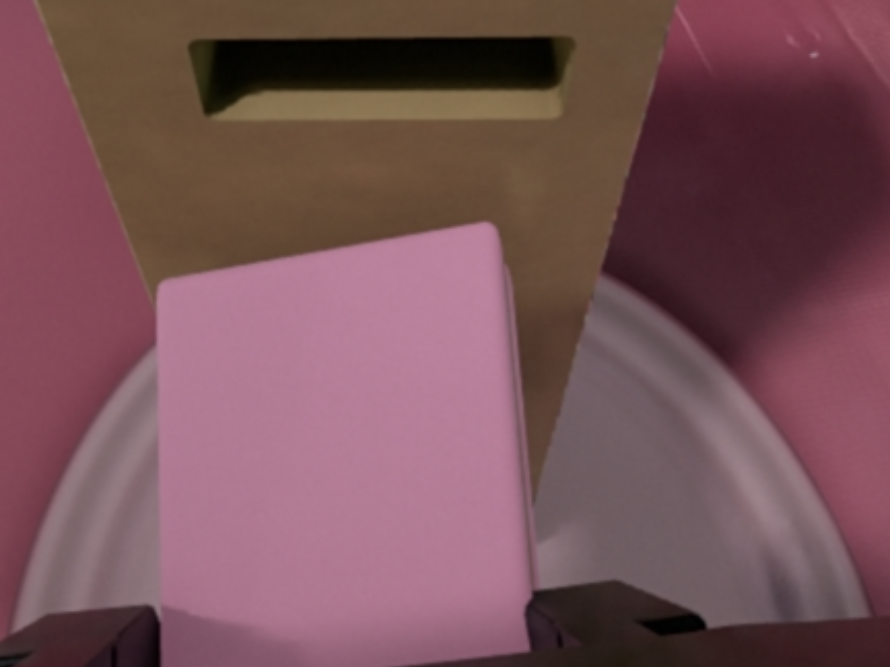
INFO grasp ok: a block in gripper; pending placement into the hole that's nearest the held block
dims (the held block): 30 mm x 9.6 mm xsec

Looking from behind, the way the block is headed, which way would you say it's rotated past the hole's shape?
Counterclockwise.
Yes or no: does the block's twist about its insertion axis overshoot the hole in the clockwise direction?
No
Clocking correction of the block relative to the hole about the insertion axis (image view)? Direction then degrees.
CW 11 deg
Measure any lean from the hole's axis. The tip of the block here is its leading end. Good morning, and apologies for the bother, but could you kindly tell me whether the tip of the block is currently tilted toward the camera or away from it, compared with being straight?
Away
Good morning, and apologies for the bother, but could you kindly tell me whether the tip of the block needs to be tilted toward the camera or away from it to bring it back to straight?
Toward
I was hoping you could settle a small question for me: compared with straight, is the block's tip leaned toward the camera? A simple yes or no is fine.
No
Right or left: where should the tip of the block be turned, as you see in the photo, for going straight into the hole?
right
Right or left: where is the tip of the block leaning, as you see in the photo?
left
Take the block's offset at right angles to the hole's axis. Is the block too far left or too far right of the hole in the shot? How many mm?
Left, 3.9 mm
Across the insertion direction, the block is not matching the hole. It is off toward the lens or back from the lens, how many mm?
Back from the lens, 14.1 mm.
